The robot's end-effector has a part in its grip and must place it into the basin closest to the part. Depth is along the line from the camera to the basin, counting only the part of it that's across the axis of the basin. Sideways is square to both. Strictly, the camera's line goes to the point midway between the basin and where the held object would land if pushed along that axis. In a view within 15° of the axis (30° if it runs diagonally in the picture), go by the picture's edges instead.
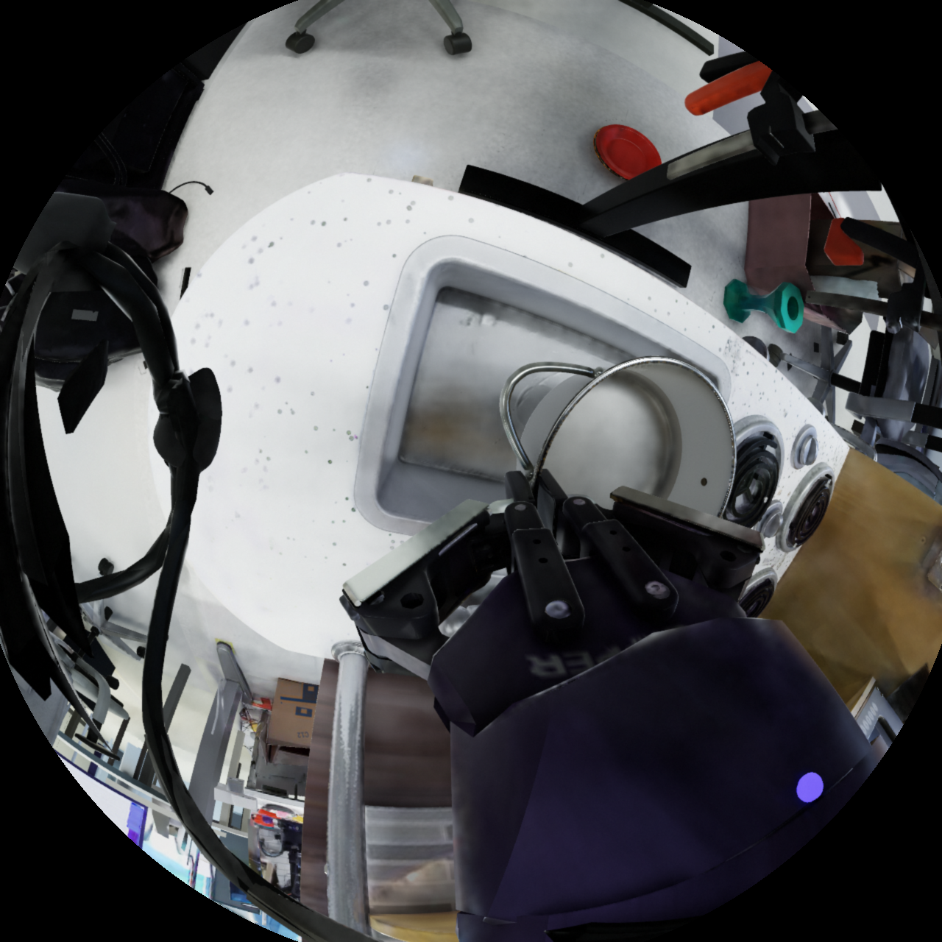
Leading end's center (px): (599, 457)
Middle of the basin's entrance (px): (573, 438)
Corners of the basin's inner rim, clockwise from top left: (433, 253), (725, 381), (643, 553), (370, 512)
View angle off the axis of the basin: 32 degrees
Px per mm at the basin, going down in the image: 1.5
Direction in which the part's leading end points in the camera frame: [-0.12, -0.29, 0.95]
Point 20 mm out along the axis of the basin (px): (586, 449)
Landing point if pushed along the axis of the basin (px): (594, 453)
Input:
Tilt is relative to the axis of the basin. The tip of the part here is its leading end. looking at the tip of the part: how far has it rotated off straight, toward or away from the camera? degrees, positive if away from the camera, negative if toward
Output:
+6°
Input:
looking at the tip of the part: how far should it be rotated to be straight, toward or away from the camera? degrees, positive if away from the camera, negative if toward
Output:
-6°
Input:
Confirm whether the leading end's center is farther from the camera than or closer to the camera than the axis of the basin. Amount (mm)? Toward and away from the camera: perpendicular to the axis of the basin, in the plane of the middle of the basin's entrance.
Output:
Farther, 20.2 mm
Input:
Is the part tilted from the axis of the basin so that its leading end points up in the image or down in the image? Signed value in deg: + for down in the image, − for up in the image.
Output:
6
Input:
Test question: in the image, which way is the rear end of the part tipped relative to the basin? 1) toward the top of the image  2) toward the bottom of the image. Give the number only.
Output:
1
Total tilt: 9 degrees
